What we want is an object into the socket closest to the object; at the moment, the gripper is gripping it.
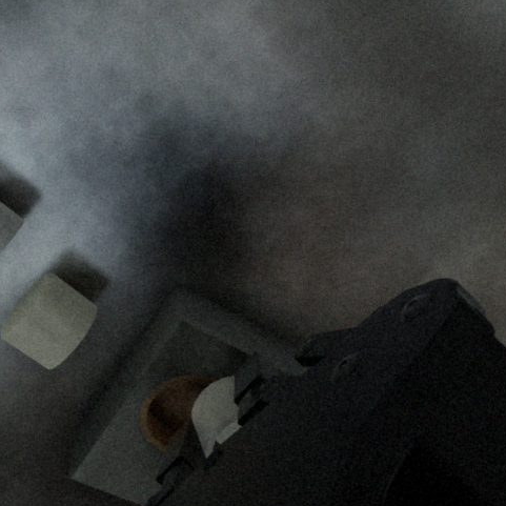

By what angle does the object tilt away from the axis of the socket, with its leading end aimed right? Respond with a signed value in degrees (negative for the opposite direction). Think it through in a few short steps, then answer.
Leading end at (228, 406)
10 mm back along its center line: (241, 434)
If it were straight, that would be at (235, 435)
The difference has a component of 6.1 px right
At about 4.48 px/mm, that's 6.1 / 4.48 = 1.4 mm
Its rear end leans asin(1.4 / 10) = 8° that way, so its leading end points left
=> -8
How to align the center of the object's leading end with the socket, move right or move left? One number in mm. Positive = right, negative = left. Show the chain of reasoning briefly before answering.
Leading end at (228, 406), socket at (190, 416)
Gap along the axis ≈ 3.2 mm
Pushed straight in, it lands at (226, 398)
Its miss has a component of 38.9 px right
Scale that way ≈ 4.07 px/mm
Offset = 38.9 / 4.07 = 9.6 mm
=> -9.6
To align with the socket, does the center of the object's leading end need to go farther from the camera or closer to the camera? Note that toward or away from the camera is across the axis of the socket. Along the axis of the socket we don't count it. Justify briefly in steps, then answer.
Leading end at (228, 406), socket at (190, 416)
Gap along the axis ≈ 3.2 mm
Pushed straight in, it lands at (226, 398)
Its miss has a component of 10.0 px closer to the camera
Scale that way ≈ 3.27 px/mm
Offset = 10.0 / 3.27 = 3.1 mm
=> farther
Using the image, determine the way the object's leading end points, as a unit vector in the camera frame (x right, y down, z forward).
[-0.27, -0.36, 0.89]
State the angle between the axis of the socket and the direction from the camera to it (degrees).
39
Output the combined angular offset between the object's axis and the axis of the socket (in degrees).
8
